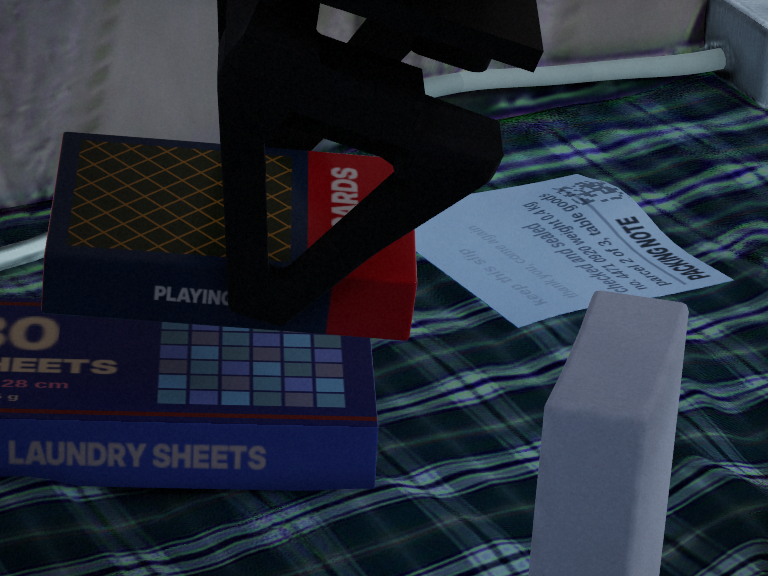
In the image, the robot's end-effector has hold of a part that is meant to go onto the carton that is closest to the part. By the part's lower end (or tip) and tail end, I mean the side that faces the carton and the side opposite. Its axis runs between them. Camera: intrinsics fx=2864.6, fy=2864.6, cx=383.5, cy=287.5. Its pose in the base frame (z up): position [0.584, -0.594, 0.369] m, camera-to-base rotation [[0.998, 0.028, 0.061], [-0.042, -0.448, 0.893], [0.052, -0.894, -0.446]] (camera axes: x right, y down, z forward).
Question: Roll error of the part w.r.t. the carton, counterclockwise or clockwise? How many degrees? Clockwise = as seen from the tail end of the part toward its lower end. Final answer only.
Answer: clockwise, 1°
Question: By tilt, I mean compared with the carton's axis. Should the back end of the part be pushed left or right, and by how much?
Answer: Left, 3°
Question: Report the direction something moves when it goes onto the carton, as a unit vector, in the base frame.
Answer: [0.00, 0.00, -1.00]
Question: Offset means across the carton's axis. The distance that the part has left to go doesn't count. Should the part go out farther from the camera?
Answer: Yes
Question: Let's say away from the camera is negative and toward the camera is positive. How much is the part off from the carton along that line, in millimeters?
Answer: +2.7 mm
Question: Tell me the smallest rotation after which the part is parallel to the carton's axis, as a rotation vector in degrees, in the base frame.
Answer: [-7, -3, 0]
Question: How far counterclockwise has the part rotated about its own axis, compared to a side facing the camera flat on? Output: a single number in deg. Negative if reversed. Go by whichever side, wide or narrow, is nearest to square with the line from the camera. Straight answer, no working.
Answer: 1
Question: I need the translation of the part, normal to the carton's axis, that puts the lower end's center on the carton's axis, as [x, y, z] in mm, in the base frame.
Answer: [-19.5, 2.6, 0.0]
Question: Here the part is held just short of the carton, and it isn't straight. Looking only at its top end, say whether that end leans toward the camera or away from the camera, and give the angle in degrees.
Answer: Toward the camera, 7°
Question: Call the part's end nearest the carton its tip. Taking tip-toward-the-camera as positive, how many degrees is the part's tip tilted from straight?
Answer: -7 degrees
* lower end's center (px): (228, 263)
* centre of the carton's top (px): (149, 358)
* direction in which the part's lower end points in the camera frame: [-0.10, 0.83, 0.54]
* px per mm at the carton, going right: 3.9
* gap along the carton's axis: 28.9 mm
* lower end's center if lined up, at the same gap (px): (151, 257)
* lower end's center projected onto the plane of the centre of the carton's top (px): (225, 364)
